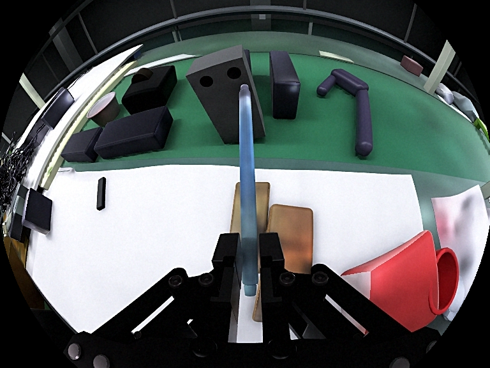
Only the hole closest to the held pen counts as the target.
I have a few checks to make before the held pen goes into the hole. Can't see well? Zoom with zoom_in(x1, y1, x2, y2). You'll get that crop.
zoom_in(190, 40, 290, 140)
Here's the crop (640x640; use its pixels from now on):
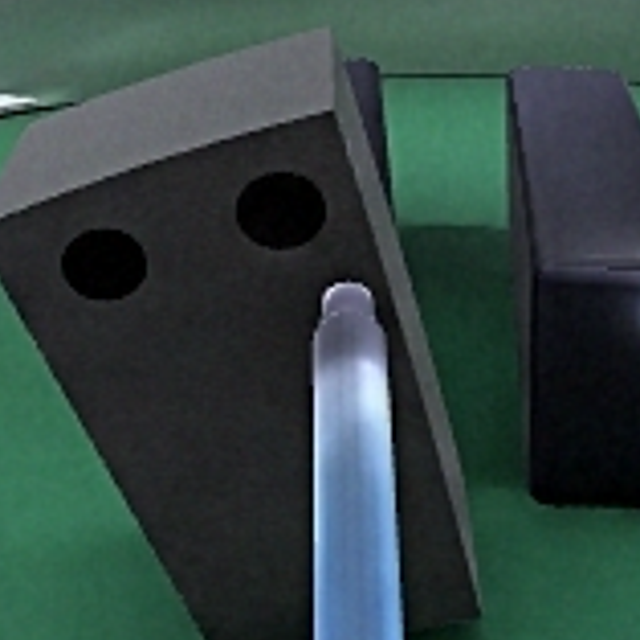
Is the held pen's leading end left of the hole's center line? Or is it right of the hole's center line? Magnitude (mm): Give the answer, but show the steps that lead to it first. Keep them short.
Leading end at (347, 300), hole at (280, 211)
Gap along the axis ≈ 29.5 mm
Pushed straight in, it lands at (344, 197)
Its miss has a component of 62.9 px right
Scale that way ≈ 7.37 px/mm
Offset = 62.9 / 7.37 = 8.5 mm
Answer: 8.5 mm right
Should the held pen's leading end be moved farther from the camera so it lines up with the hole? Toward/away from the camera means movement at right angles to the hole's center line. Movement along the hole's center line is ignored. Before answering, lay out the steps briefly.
Leading end at (347, 300), hole at (280, 211)
Gap along the axis ≈ 29.5 mm
Pushed straight in, it lands at (344, 197)
Its miss has a component of 14.3 px closer to the camera
Scale that way ≈ 6.26 px/mm
Offset = 14.3 / 6.26 = 2.3 mm
Answer: Yes
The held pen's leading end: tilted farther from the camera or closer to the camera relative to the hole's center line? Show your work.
Leading end at (347, 300)
30 mm back along its center line: (354, 492)
If it were straight, that would be at (353, 454)
The difference has a component of 41.8 px farther from the camera
At about 7.81 px/mm, that's 41.8 / 7.81 = 5.4 mm
Its back end leans asin(5.4 / 30) = 10° that way, so its leading end points closer to the camera
Answer: Closer
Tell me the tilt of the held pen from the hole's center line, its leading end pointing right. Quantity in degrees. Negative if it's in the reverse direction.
-1
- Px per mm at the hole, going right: 7.3
